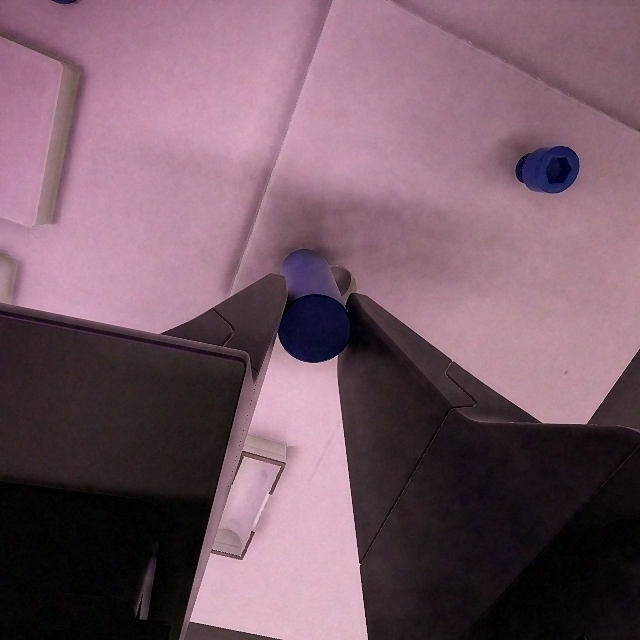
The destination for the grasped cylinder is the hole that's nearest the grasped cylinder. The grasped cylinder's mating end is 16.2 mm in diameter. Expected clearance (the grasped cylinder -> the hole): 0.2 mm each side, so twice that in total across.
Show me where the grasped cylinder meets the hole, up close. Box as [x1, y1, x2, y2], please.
[190, 160, 390, 360]
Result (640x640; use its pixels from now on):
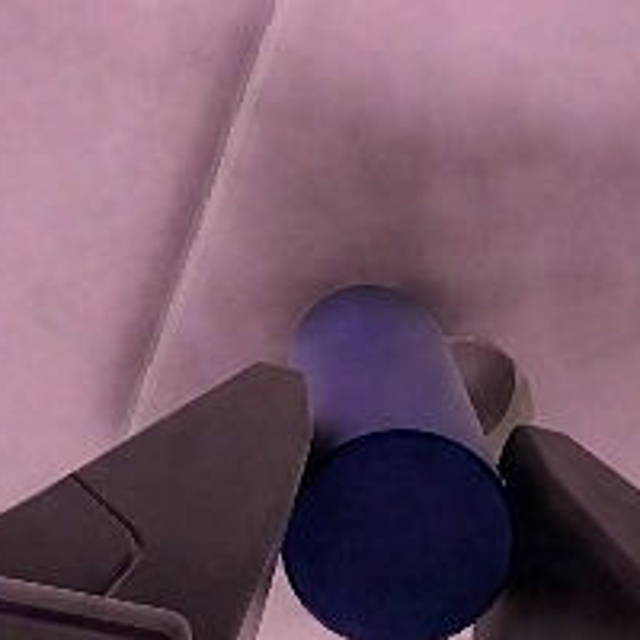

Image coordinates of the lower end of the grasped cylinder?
[368, 362]

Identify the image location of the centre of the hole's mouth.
[454, 415]

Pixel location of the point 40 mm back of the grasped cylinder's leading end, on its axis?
[389, 493]

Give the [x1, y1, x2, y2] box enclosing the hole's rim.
[375, 337, 532, 489]

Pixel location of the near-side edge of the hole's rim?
[436, 339]

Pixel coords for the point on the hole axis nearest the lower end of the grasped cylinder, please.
[456, 421]

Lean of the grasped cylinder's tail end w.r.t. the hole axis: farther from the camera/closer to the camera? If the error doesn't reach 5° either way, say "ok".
ok

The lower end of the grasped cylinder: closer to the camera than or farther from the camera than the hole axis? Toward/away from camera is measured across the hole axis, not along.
Closer

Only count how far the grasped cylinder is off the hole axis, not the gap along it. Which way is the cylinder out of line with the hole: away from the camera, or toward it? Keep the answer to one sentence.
It is out of line toward the camera.
